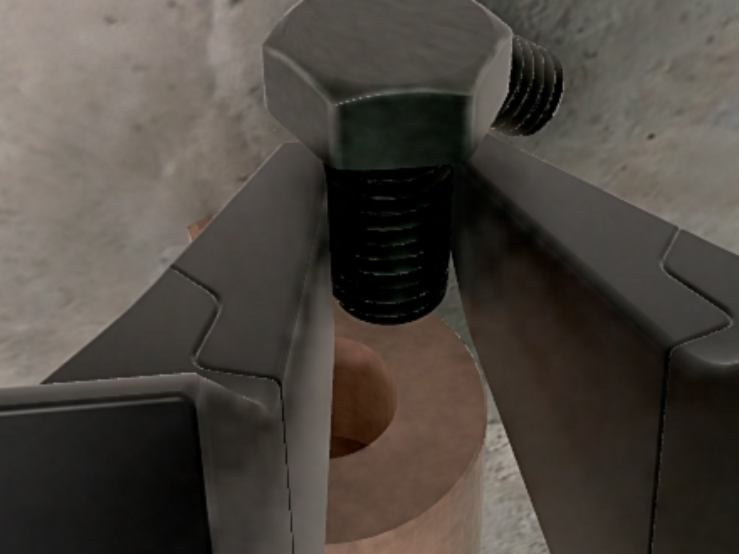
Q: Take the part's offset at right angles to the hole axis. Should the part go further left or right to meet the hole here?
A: left

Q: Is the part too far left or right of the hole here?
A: right

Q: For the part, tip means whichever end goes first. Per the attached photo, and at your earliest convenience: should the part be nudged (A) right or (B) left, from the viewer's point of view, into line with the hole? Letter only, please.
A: B

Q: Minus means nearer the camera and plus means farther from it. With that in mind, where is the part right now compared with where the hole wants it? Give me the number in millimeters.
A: -4.1 mm

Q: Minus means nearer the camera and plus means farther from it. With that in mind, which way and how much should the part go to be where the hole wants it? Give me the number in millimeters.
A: +4.1 mm

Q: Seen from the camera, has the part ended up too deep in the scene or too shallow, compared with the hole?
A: Too shallow
